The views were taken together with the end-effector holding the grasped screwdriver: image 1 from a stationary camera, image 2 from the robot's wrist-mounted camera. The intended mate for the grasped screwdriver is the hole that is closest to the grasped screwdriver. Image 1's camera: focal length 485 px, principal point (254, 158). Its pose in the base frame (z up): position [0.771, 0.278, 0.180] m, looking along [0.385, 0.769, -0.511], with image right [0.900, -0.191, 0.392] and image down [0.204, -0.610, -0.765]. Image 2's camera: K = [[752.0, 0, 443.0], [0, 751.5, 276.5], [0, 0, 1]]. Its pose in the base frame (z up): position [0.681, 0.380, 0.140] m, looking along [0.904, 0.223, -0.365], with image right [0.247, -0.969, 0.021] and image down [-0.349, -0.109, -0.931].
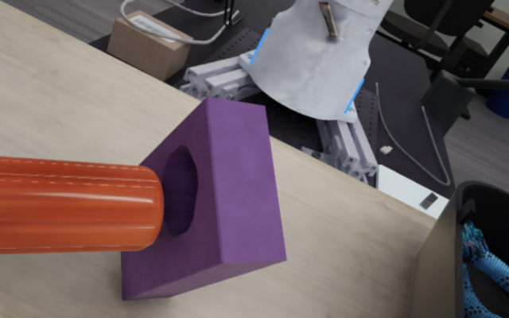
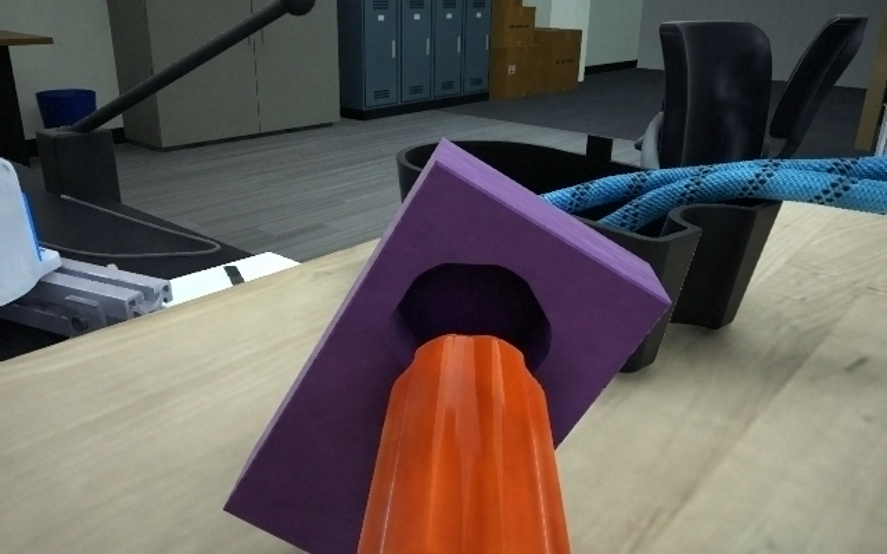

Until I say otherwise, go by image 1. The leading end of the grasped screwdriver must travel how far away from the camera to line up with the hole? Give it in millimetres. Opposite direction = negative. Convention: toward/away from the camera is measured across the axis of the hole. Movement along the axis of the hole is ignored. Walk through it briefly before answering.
Image 1: leading end at (152, 208), hole at (177, 191)
Image 2: leading end at (467, 390), hole at (469, 336)
Let g be the gap along the axis, d the offset away from image 1's camera, and s the offset downward in image 1
s ≈ 6.4 mm
In image 1 it looks 8.4 mm out along the axis: 0.92 g + 0.39 d - 0.01 s = 8.4
In image 2 it looks 0.2 mm across the axis (right is positive): -0.73 d + 0.69 s = 0.2
Solving: g = 6.8 mm, d = 5.8 mm
=> -5.8

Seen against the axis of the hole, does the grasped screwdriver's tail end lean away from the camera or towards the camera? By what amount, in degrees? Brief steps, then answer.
If it were straight, the grasped screwdriver would be seen about 69° from end-on
It's seen about 69° from end-on
Its tail end leans 69 - 69 = 0°
=> 0°

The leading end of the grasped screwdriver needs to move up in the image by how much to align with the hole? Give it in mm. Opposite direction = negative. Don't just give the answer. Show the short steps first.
Leading end at (152, 208), hole at (177, 191)
Gap along the axis ≈ 6.7 mm
Pushed straight in, it lands at (170, 208)
Its miss has a component of 18.0 px down in the image
Scale that way ≈ 2.81 px/mm
Offset = 18.0 / 2.81 = 6.4 mm
=> +6.4

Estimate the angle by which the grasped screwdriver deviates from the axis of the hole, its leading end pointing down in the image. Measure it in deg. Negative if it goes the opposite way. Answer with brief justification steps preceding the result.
Leading end at (152, 208)
30 mm back along its center line: (63, 206)
If it were straight, that would be at (63, 205)
The difference has a component of 0.3 px down in the image
At about 3.13 px/mm, that's 0.3 / 3.13 = 0.1 mm
Its tail end leans asin(0.1 / 30) = 0° that way
=> 0

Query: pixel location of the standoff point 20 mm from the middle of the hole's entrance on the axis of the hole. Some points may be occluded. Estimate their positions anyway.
(121, 188)

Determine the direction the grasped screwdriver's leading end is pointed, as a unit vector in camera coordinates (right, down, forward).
[0.84, 0.08, 0.54]

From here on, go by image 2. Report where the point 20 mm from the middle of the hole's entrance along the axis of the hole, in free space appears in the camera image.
(467, 385)

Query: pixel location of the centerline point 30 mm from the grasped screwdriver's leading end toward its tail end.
(465, 484)

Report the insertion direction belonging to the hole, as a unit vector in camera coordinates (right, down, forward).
[0.05, -0.36, 0.93]

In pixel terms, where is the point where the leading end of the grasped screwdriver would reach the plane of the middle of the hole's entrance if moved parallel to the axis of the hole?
(468, 373)
